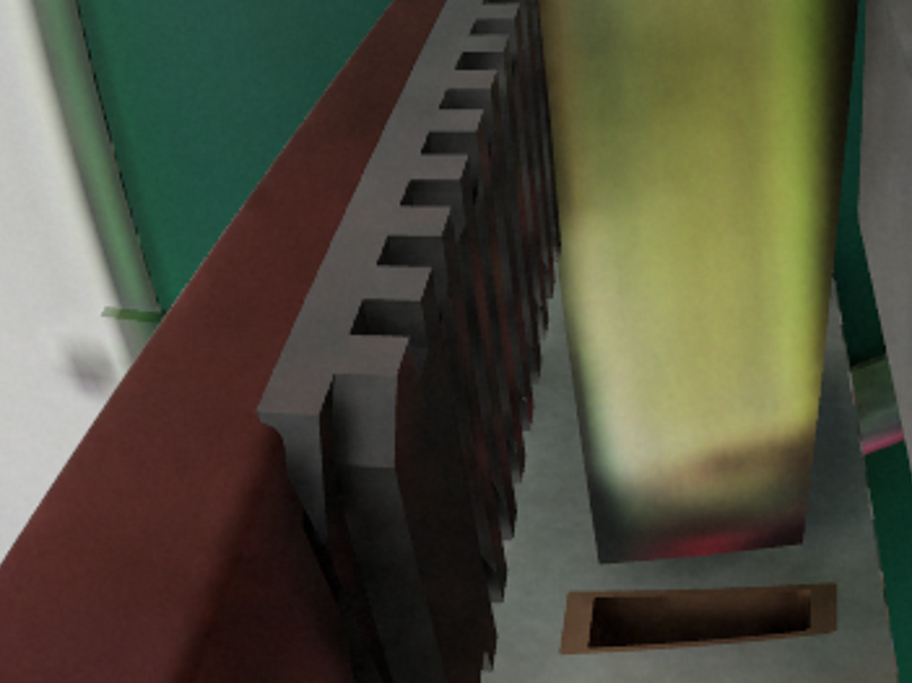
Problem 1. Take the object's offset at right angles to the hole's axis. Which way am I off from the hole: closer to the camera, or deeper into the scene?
Deeper into the scene.
